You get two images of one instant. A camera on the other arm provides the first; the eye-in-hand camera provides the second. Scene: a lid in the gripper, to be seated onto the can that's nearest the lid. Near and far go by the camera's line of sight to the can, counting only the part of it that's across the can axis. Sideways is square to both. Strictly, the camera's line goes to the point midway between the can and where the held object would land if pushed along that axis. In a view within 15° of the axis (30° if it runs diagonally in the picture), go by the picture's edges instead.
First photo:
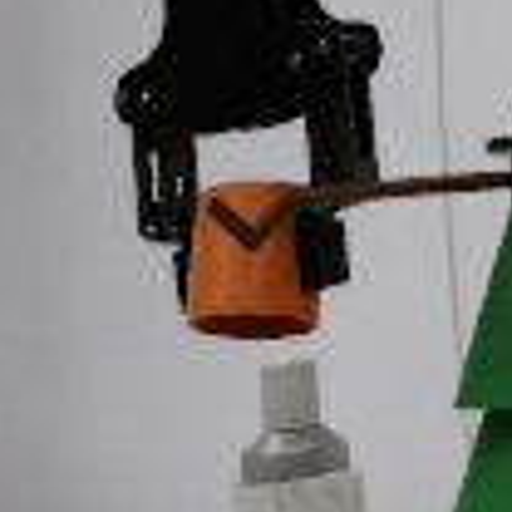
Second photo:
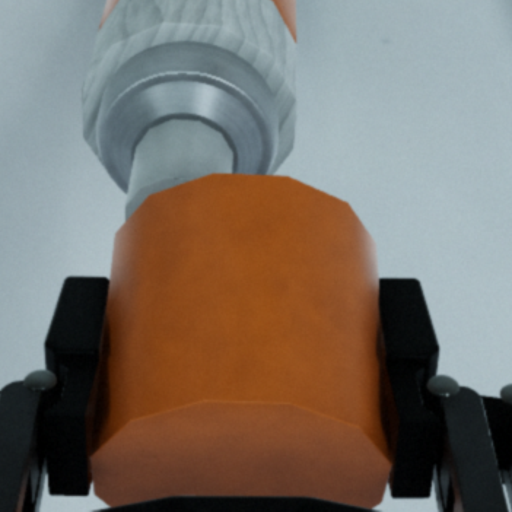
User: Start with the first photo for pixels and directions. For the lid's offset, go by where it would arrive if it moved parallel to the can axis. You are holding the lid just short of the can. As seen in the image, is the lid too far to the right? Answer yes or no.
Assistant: No

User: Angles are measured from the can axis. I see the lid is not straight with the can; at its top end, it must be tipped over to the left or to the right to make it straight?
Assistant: It must be tipped to the left.

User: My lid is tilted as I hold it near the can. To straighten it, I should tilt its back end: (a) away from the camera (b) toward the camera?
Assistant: b

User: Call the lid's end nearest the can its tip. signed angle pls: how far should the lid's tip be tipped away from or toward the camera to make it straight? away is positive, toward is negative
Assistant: +12°
